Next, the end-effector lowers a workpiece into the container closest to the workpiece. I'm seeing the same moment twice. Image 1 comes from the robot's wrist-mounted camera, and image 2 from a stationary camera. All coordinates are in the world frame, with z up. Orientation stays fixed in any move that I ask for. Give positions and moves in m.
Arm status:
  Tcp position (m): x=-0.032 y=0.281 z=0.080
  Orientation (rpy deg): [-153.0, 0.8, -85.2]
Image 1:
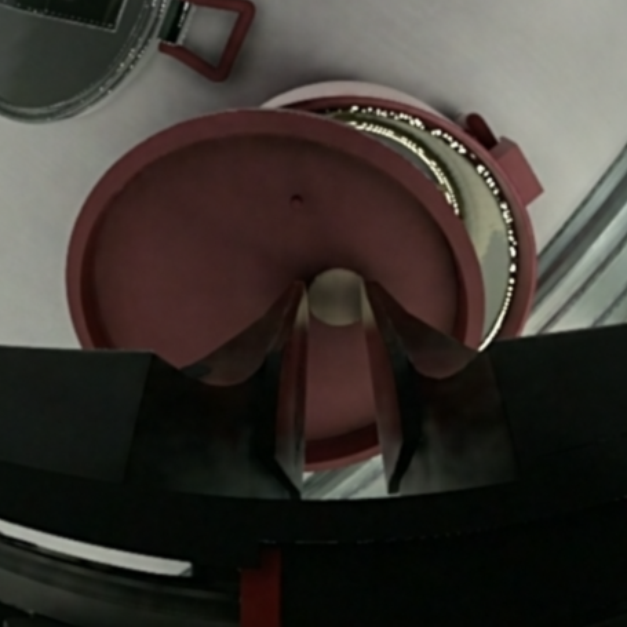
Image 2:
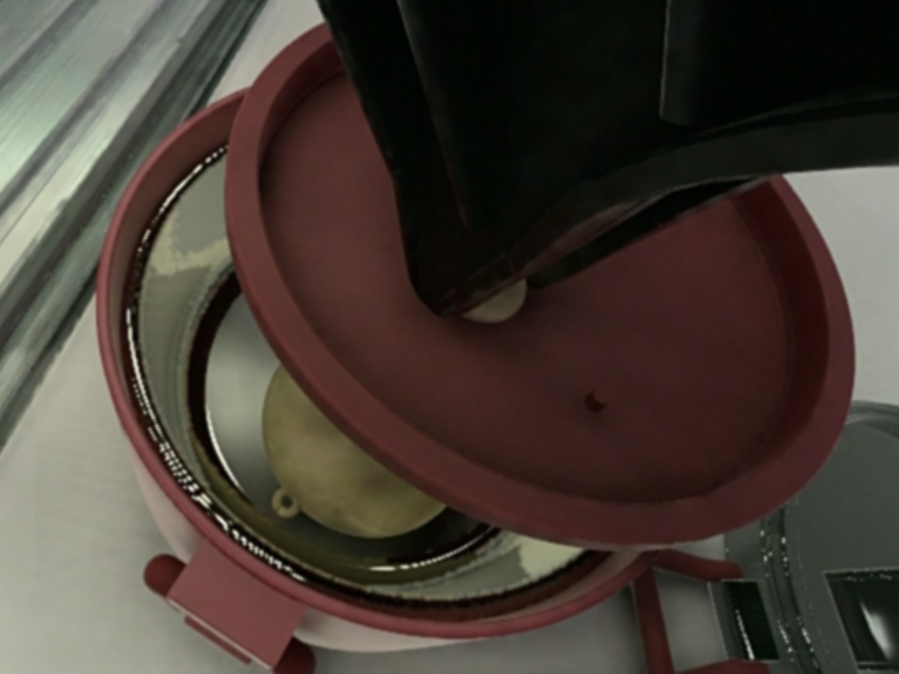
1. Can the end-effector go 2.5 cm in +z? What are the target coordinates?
x=-0.032 y=0.281 z=0.105

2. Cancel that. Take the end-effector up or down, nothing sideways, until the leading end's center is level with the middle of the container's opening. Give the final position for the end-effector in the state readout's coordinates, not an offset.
x=-0.032 y=0.281 z=0.076

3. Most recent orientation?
[-153.0, 0.8, -85.2]
